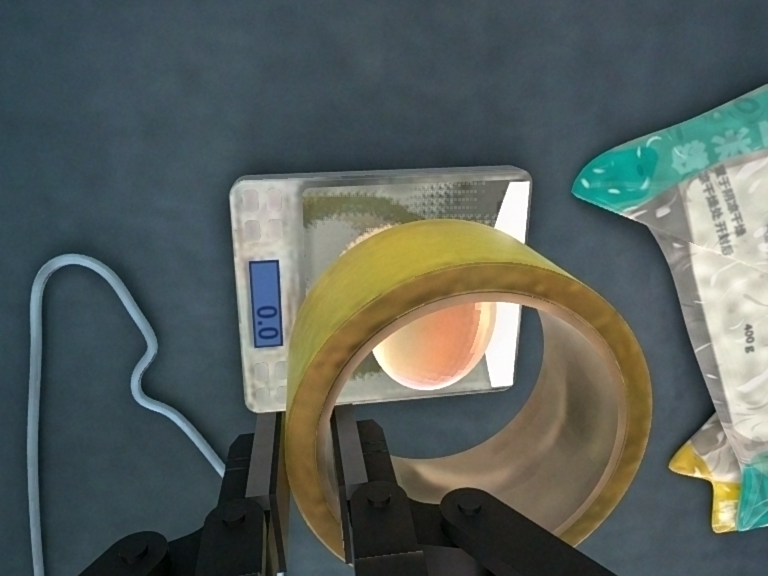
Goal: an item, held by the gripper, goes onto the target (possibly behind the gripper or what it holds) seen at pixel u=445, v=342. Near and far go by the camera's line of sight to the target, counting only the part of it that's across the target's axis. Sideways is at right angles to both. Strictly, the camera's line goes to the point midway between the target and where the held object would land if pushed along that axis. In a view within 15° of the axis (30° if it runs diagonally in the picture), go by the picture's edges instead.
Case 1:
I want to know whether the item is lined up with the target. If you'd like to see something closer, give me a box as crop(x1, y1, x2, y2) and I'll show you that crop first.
crop(190, 126, 640, 576)
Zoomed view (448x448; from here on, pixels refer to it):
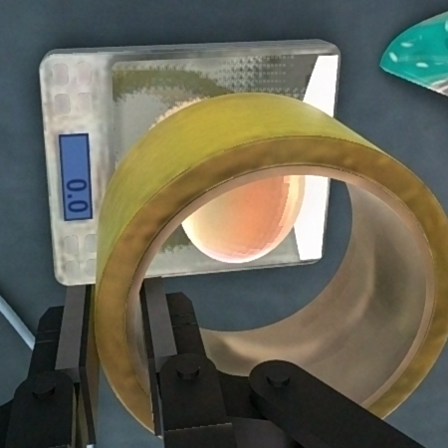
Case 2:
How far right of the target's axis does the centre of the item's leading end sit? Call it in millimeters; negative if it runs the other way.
-6.7
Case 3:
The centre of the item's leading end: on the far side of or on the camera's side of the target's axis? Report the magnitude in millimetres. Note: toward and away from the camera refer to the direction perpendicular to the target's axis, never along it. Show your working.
Leading end at (242, 233), target at (254, 215)
Gap along the axis ≈ 3.7 mm
Pushed straight on, it lands at (240, 229)
Its miss has a component of 5.1 px away from the camera
Scale that way ≈ 2.48 px/mm
Offset = 5.1 / 2.48 = 2.1 mm
Answer: 2.1 mm to the far side
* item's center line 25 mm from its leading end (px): (260, 267)
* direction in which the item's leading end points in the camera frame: [-0.14, -0.31, 0.94]
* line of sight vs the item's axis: 28 deg
